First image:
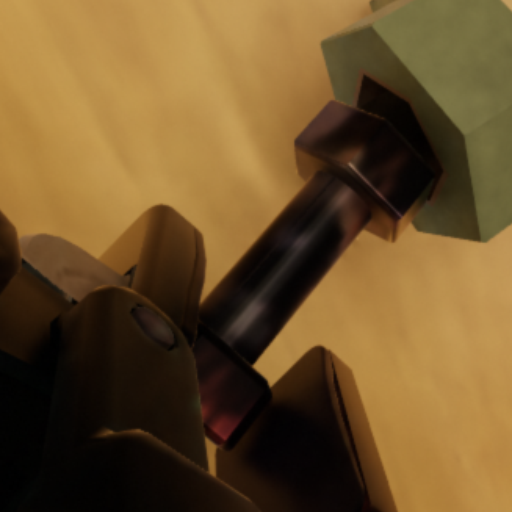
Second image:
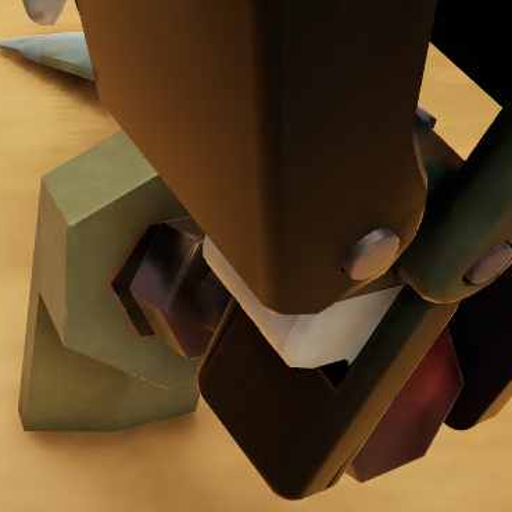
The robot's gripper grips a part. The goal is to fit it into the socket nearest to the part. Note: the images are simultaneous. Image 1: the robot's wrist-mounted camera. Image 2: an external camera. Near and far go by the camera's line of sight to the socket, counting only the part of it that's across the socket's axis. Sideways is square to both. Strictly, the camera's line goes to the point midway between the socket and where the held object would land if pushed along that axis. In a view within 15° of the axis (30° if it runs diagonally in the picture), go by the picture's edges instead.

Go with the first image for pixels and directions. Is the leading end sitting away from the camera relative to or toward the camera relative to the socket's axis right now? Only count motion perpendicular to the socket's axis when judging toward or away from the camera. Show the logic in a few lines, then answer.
The first image: leading end at (384, 146), socket at (396, 138)
The second image: leading end at (184, 271), socket at (179, 279)
Let g be the gap along the axis, d the offset away from the first image's camera, and s the offset downward in the first image
s ≈ 0.0 mm
In the first image it looks 2.3 mm out along the axis: 0.92 g + 0.39 d = 2.3
In the second image it looks -0.6 mm out along the axis: 0.56 g + 0.76 d + 0.33 s = -0.6
Solving: g = 4.1 mm, d = -3.8 mm
=> toward
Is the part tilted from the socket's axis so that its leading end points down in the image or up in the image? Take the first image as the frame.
up
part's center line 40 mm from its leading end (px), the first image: (209, 354)
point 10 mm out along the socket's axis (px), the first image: (347, 169)
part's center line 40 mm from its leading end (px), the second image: (361, 379)
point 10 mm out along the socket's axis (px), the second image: (199, 308)
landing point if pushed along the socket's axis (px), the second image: (176, 260)
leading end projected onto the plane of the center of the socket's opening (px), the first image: (404, 133)
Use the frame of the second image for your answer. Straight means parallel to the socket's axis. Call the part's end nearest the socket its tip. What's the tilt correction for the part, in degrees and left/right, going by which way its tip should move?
15° right
